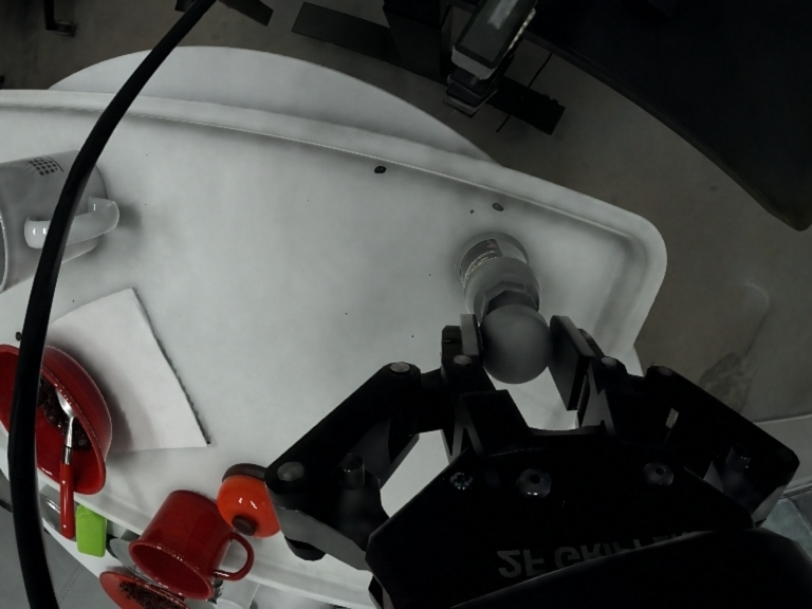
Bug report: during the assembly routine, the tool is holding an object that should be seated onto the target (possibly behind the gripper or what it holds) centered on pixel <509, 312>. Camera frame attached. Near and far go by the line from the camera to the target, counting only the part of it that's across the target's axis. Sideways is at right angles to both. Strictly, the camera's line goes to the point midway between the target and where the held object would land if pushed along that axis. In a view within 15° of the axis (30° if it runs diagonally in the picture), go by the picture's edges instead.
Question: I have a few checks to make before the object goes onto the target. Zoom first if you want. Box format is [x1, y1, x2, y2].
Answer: [420, 260, 580, 420]
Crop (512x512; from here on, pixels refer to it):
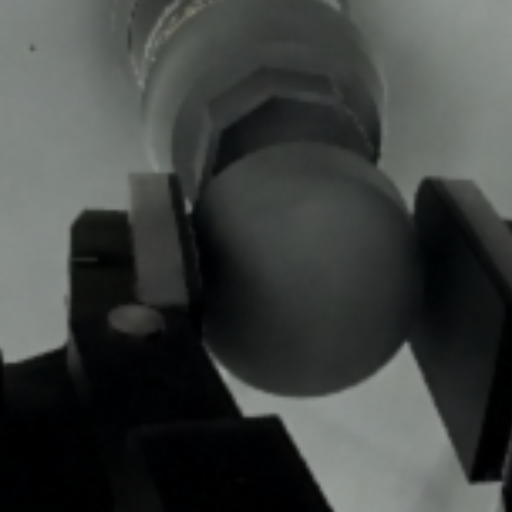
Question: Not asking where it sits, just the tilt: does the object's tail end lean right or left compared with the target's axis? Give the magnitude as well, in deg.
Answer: right, 3°
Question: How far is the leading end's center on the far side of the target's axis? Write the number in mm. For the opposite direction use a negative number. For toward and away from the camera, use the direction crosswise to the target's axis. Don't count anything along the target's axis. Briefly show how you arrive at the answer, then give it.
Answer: Leading end at (297, 262), target at (286, 169)
Gap along the axis ≈ 21.6 mm
Pushed straight on, it lands at (274, 191)
Its miss has a component of 16.7 px away from the camera
Scale that way ≈ 6.51 px/mm
Offset = 16.7 / 6.51 = 2.6 mm
So: +2.6
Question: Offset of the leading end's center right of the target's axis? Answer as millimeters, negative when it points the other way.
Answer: -2.7
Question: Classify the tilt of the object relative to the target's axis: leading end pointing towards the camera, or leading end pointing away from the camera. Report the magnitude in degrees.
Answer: away, 7°
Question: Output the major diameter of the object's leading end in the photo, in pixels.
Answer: 247 px
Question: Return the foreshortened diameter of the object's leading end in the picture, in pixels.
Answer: 228 px
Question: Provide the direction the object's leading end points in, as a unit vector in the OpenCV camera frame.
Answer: [0.07, -0.25, 0.97]
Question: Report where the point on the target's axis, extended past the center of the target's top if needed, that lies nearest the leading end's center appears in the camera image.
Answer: (311, 238)
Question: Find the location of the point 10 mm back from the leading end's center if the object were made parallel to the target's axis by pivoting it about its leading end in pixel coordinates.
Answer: (310, 301)
